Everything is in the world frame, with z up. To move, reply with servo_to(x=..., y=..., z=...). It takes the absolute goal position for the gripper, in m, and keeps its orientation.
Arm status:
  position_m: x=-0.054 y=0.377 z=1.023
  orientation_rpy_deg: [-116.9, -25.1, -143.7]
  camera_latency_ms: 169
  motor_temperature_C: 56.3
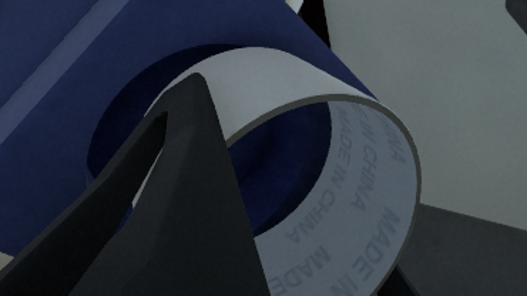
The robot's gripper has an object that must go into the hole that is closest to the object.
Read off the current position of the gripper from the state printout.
x=-0.054 y=0.377 z=1.023
